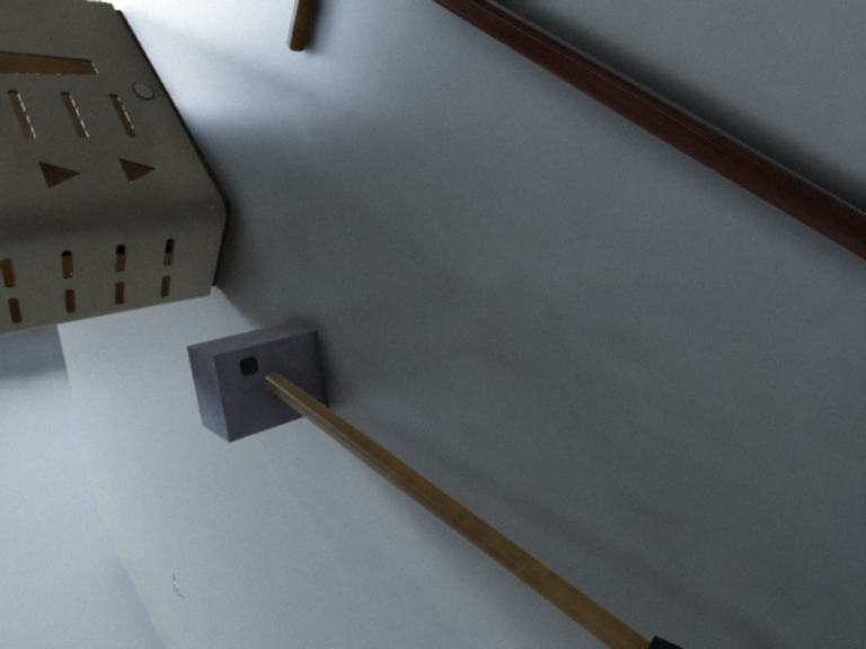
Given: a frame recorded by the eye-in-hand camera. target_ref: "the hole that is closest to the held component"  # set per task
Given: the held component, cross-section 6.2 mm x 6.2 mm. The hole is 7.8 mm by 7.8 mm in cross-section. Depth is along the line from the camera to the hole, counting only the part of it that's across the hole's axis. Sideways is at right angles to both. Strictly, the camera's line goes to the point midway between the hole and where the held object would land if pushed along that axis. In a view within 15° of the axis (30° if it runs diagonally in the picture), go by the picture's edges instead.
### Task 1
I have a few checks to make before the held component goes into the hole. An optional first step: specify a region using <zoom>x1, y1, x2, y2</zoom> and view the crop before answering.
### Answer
<zoom>210, 320, 330, 440</zoom>
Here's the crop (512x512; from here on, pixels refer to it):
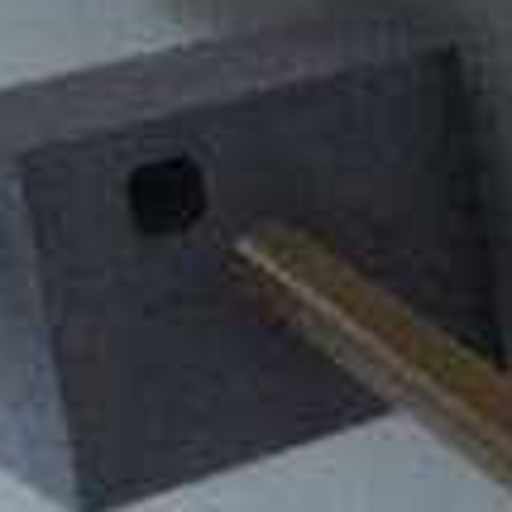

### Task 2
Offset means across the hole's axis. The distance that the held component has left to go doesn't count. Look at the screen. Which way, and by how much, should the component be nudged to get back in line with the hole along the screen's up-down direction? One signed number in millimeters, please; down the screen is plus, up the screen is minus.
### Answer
-2.0 mm

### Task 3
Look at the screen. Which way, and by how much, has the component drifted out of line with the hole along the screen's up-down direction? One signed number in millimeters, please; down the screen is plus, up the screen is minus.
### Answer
+2.0 mm

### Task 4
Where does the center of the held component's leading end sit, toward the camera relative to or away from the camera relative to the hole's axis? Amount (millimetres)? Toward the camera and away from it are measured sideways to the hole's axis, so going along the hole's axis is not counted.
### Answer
away, 6.1 mm

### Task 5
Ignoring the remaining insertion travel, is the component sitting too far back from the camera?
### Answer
Yes.

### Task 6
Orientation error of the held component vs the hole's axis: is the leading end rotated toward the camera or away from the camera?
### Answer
away

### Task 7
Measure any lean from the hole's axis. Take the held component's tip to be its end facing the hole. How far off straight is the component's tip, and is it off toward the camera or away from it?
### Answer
2°, away from the camera

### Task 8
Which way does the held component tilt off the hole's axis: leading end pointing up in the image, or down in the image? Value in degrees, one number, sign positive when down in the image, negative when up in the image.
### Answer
-7

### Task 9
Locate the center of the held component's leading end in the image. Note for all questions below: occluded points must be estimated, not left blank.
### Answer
(264, 254)

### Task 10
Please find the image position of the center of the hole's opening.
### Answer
(167, 197)

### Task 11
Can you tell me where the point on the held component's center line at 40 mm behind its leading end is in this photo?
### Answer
(426, 374)

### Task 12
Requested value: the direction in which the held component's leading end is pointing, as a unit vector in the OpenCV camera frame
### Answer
[-0.56, -0.18, 0.81]

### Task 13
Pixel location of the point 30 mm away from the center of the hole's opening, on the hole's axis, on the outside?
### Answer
(296, 244)

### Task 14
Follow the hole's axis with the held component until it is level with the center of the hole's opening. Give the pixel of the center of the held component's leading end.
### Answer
(212, 235)

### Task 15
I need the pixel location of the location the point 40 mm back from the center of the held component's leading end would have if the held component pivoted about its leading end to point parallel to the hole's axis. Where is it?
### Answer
(461, 329)

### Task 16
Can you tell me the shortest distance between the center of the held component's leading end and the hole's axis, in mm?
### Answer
6.4 mm
